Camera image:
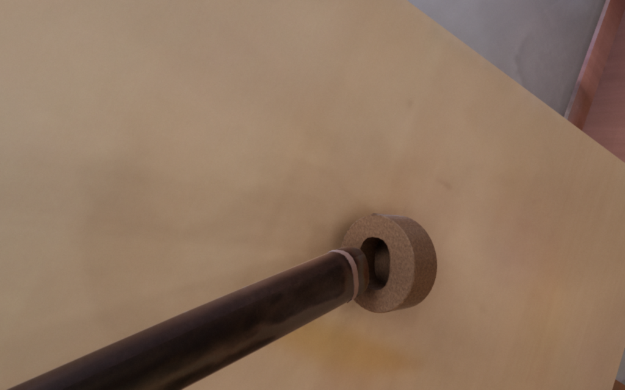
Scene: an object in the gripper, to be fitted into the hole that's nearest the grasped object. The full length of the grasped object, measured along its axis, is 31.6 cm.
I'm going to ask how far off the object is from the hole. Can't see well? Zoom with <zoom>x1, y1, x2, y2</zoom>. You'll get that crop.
<zoom>220, 170, 440, 390</zoom>
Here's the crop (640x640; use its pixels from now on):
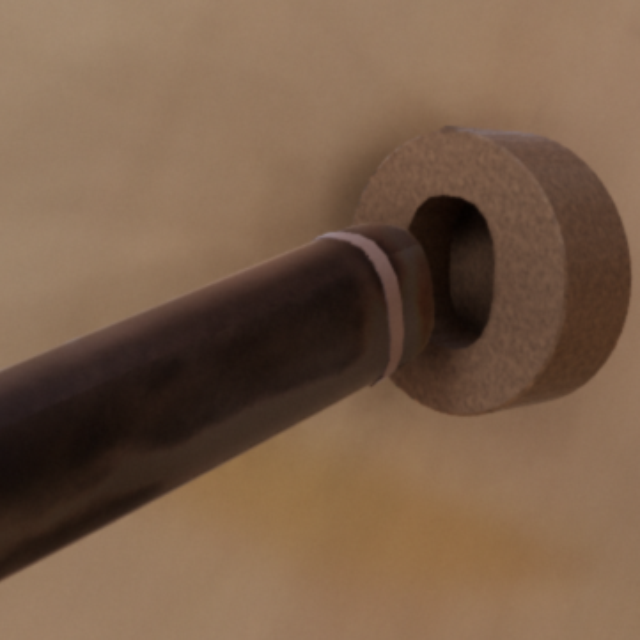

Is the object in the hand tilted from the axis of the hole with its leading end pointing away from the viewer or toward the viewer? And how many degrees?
Away, 4°

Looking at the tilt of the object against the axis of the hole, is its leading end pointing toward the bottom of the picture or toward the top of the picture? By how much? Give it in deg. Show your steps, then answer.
Leading end at (396, 286)
50 mm back along its center line: (243, 360)
If it were straight, that would be at (221, 302)
The difference has a component of 59.2 px toward the bottom of the picture
At about 5.33 px/mm, that's 59.2 / 5.33 = 11.1 mm
Its back end leans asin(11.1 / 50) = 13° that way, so its leading end points toward the top of the picture
=> Up, 13°

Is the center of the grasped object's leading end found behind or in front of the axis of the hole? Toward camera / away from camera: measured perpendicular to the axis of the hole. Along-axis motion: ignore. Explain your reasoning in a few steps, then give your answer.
Leading end at (396, 286), hole at (447, 271)
Gap along the axis ≈ 7.2 mm
Pushed straight in, it lands at (418, 284)
Its miss has a component of 30.4 px away from the viewer
Scale that way ≈ 3.47 px/mm
Offset = 30.4 / 3.47 = 8.8 mm
=> Behind

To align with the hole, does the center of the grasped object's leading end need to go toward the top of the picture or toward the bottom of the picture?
Up

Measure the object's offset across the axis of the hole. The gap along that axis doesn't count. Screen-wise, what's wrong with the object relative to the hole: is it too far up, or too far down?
It's too far down on the screen.
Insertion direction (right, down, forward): [0.74, 0.05, 0.67]
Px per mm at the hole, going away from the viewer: 3.5
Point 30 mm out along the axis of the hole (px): (351, 279)
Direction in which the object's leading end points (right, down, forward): [0.65, -0.16, 0.74]
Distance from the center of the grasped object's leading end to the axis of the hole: 9.1 mm
